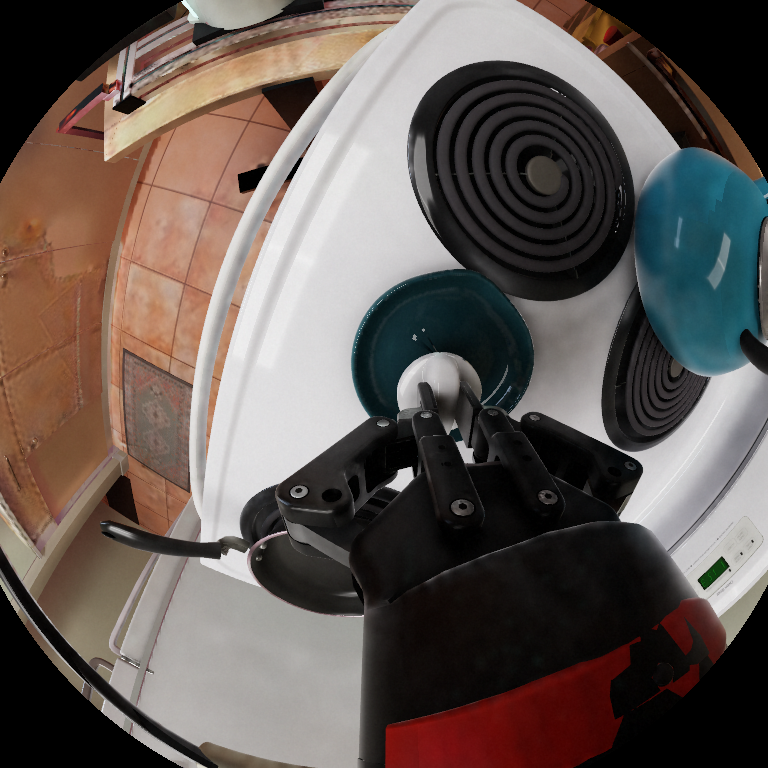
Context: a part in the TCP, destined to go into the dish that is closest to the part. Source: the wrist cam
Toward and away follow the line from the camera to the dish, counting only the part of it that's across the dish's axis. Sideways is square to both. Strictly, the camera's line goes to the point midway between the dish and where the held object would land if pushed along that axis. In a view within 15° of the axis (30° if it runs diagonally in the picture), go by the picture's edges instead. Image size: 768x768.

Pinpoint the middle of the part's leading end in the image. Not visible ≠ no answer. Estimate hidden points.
[438, 392]

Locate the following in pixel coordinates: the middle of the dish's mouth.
[449, 368]

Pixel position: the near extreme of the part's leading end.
[420, 357]

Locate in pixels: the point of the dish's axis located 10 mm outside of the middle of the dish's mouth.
[452, 375]

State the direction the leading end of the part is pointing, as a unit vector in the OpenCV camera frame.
[-0.01, -0.39, 0.92]

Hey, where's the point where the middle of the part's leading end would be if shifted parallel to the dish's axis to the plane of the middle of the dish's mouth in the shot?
[432, 377]

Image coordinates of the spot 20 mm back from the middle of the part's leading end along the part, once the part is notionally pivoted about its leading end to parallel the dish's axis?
[445, 409]

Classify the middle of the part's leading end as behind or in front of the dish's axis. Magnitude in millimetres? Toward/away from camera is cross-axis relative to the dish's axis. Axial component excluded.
0 mm

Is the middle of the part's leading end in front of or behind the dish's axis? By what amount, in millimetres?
0 mm

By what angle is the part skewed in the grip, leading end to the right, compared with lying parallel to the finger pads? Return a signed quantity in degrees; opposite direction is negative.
-1

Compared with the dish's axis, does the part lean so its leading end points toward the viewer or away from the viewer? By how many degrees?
Away, 3°

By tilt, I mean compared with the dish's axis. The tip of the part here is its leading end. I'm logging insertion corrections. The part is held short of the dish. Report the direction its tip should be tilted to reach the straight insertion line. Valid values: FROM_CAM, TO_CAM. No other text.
TO_CAM

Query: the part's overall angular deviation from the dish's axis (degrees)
3°
